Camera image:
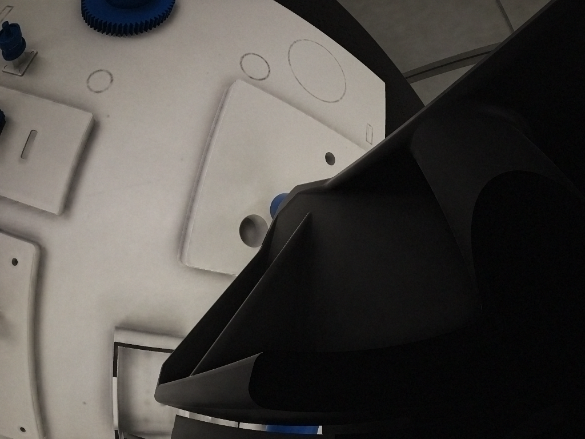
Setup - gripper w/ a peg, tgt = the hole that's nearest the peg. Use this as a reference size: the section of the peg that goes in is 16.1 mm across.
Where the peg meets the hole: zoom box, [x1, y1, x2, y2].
[230, 150, 330, 250]
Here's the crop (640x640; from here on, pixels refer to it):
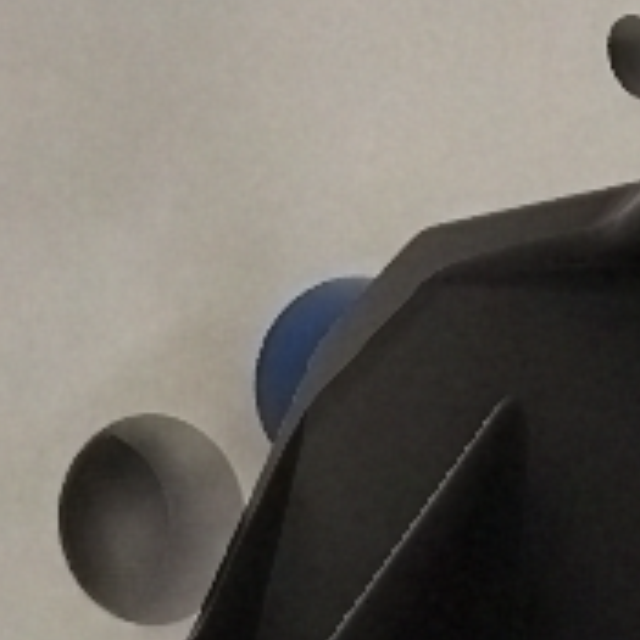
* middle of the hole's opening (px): [155, 519]
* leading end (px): [355, 382]
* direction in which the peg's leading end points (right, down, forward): [-0.34, -0.11, 0.93]
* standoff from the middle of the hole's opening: 16.8 mm
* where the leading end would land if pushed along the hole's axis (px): [242, 403]
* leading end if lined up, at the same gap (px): [263, 510]
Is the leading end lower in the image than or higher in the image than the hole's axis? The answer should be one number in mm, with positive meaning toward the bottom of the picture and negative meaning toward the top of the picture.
-8.3
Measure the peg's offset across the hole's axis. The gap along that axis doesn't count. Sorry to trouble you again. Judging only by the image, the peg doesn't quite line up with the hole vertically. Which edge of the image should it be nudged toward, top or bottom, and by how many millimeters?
Bottom, 8.3 mm
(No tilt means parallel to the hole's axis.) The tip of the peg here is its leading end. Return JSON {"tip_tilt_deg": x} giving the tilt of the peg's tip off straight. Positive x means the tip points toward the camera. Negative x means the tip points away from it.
{"tip_tilt_deg": -16}
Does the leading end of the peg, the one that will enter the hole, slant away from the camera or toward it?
away
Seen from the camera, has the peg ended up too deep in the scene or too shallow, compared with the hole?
Too deep
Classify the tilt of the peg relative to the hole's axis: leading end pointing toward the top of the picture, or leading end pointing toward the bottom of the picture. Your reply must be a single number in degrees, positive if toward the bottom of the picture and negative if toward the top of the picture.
-8
